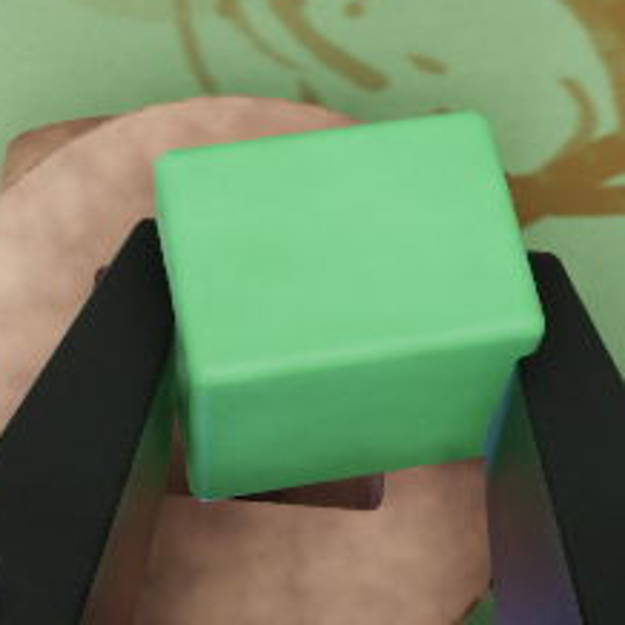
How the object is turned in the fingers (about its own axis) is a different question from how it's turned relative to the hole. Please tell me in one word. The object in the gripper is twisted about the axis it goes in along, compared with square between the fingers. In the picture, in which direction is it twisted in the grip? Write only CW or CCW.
CCW

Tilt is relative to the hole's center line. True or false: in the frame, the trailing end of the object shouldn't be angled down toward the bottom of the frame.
False

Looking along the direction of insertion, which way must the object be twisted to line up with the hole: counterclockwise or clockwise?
clockwise

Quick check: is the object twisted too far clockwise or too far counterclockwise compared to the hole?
counterclockwise

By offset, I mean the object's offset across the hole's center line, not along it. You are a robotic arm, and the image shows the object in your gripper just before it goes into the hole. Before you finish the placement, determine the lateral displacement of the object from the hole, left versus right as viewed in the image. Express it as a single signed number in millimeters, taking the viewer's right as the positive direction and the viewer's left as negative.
+7.8 mm

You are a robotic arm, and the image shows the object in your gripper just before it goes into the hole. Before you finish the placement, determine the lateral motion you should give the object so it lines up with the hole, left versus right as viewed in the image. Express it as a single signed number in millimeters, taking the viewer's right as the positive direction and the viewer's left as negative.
-7.8 mm

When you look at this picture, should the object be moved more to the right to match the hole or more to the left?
left
